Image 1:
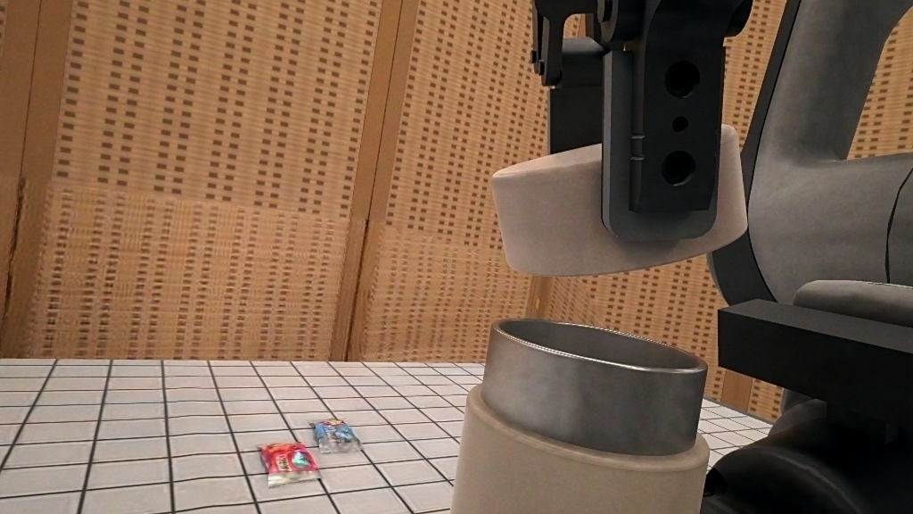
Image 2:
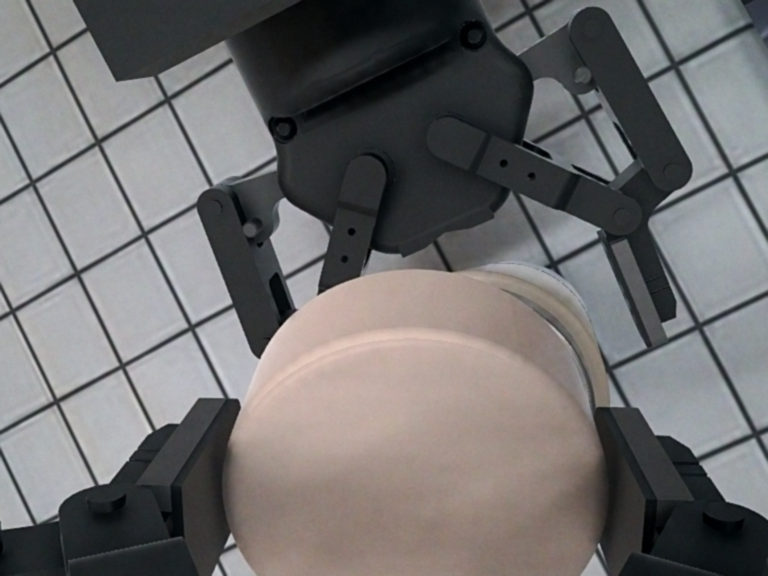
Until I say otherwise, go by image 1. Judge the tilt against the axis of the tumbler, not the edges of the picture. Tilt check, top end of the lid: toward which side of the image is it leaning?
Left
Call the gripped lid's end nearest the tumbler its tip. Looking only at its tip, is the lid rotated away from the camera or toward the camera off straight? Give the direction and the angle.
Away from the camera, 15°
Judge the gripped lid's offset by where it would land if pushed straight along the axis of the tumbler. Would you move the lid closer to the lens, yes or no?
Yes
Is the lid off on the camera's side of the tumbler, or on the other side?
the other side
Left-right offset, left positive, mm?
-2.2 mm
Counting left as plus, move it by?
2.2 mm
